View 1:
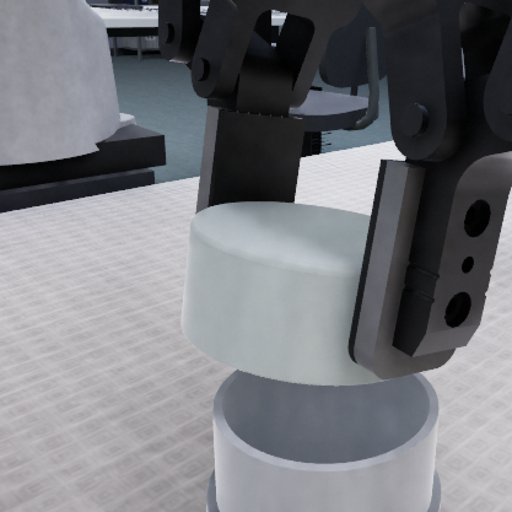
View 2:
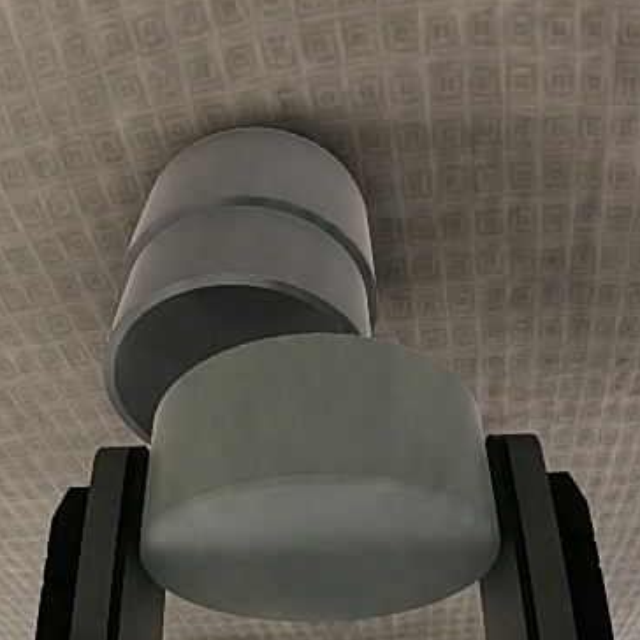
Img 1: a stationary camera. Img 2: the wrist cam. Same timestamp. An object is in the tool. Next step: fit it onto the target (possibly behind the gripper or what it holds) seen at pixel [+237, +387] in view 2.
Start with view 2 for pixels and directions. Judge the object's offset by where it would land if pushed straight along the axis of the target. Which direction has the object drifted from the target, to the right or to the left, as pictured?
It has drifted to the right.
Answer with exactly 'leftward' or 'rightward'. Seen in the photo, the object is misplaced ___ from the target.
rightward
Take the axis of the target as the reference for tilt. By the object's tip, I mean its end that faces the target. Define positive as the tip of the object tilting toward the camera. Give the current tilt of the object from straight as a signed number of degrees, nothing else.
9
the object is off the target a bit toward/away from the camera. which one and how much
away, 2.6 mm
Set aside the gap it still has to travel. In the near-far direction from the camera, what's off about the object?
It's too far from the camera.
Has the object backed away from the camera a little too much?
Yes
